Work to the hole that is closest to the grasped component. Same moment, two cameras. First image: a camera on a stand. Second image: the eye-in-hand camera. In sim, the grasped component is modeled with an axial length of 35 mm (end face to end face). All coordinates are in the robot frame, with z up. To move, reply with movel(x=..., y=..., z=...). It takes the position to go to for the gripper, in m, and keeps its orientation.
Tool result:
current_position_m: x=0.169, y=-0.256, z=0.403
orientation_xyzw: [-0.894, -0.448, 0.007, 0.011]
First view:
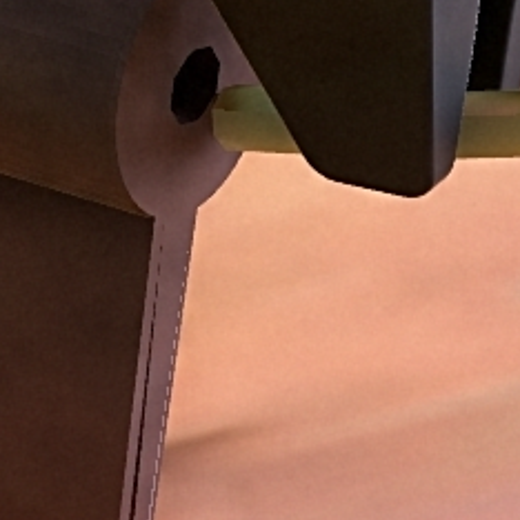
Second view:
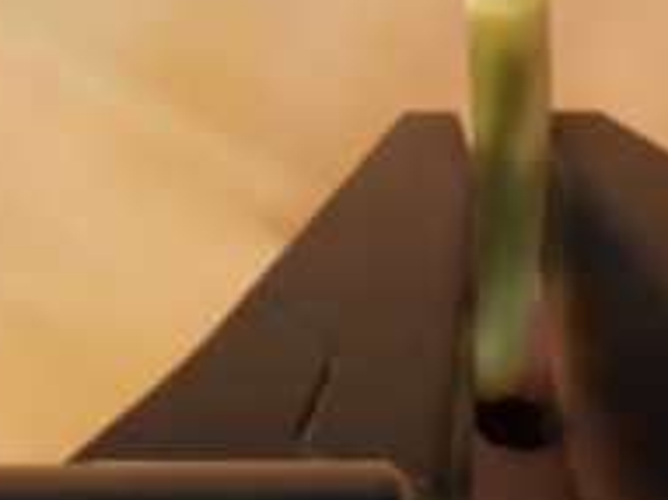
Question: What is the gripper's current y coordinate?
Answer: -0.256
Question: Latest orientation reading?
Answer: [-0.894, -0.448, 0.007, 0.011]
